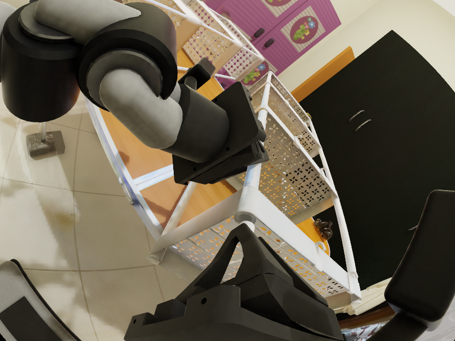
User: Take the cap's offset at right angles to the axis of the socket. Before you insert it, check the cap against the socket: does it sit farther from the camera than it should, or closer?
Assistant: Farther

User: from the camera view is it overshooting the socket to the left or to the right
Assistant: to the right
